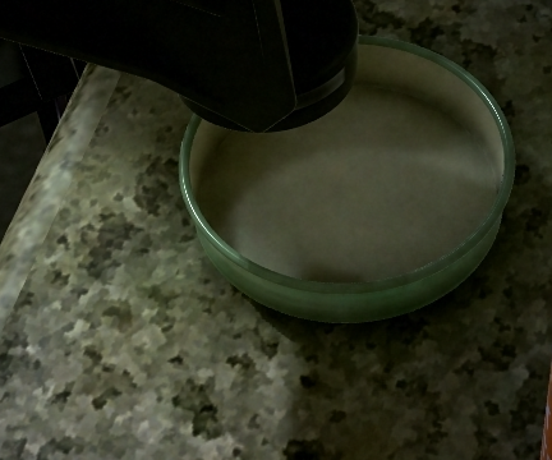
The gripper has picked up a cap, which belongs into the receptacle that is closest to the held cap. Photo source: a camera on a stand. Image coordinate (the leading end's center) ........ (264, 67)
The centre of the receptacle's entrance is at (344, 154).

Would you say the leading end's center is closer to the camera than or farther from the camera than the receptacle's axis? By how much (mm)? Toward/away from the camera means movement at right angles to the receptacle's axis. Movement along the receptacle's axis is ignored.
farther, 9.4 mm
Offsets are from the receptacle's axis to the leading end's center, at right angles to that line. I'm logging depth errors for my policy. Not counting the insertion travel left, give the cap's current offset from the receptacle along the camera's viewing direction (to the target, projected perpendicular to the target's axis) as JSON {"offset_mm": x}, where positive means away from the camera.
{"offset_mm": 9.4}
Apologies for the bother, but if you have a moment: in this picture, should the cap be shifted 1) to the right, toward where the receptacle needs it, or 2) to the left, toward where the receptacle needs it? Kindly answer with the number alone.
1
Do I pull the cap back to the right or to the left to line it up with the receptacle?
right
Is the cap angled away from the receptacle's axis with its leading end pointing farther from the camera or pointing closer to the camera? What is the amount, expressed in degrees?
closer, 4 degrees
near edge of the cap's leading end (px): (267, 134)
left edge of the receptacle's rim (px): (187, 165)
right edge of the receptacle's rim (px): (504, 143)
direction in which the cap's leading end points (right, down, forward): [0.09, 0.66, 0.75]
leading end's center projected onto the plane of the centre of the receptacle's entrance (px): (269, 127)
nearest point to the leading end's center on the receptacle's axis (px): (342, 95)
